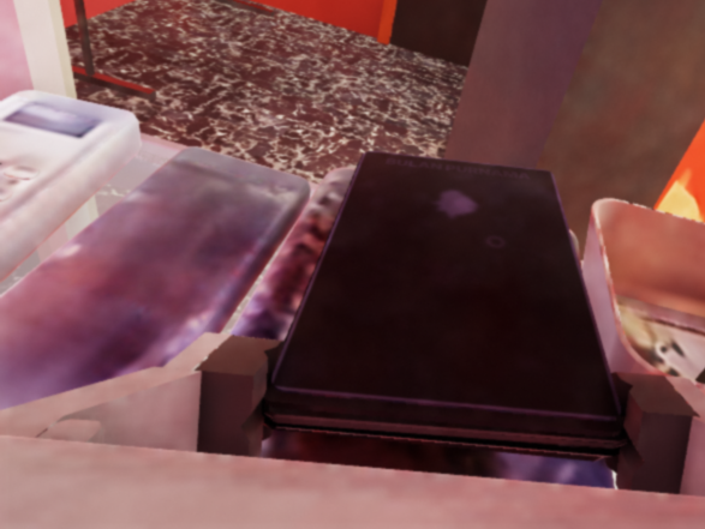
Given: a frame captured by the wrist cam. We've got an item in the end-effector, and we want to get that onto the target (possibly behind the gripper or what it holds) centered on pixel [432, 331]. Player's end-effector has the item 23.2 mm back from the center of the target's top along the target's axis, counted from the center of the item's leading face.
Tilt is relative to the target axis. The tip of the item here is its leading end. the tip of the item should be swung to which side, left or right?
left
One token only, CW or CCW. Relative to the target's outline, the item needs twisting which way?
CW
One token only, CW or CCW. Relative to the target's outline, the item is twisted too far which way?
CCW
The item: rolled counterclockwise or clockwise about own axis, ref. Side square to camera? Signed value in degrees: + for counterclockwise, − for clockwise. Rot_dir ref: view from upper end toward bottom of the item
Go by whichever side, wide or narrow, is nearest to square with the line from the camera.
+3
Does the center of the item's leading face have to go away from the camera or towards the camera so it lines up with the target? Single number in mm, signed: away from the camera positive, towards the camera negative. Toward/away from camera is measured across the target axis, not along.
+1
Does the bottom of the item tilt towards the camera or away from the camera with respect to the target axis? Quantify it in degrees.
towards, 3°
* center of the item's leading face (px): (449, 275)
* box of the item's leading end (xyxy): [252, 173, 620, 463]
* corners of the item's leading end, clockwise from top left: (355, 173), (549, 193), (620, 463), (252, 433)
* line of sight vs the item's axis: 50°
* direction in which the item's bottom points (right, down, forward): [-0.11, 0.86, 0.49]
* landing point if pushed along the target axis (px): (430, 332)
